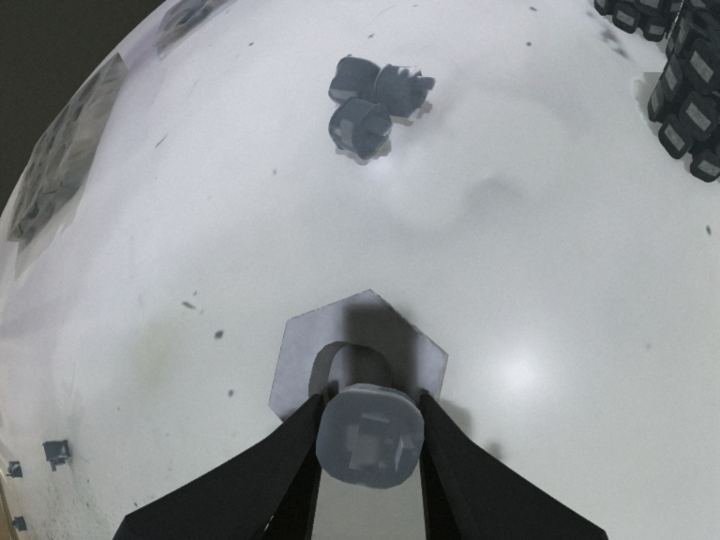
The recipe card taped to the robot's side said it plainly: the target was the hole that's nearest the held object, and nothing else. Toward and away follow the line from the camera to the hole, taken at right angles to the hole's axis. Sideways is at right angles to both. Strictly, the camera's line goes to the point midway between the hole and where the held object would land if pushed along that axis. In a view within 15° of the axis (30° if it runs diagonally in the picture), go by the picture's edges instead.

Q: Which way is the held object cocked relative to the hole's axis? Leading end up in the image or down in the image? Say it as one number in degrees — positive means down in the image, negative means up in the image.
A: -6

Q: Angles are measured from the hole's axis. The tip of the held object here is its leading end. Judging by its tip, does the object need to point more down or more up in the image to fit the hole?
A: down

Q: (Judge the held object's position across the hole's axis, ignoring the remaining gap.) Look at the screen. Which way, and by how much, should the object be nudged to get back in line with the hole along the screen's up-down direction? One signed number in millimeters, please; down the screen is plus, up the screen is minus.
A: -18.4 mm

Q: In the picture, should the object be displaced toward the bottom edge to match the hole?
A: No

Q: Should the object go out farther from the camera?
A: Yes

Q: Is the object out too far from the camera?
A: No

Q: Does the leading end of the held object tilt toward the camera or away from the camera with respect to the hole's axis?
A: away

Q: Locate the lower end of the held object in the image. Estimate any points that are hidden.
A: (372, 427)

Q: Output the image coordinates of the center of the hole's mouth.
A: (348, 384)

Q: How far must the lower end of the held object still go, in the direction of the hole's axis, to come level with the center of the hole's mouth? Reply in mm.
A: 8.3 mm

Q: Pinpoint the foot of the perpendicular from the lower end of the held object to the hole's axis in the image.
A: (340, 386)

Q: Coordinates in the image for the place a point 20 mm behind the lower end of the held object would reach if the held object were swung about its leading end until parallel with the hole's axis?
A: (354, 439)

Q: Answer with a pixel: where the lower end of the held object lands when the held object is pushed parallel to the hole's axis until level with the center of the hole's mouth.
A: (378, 423)
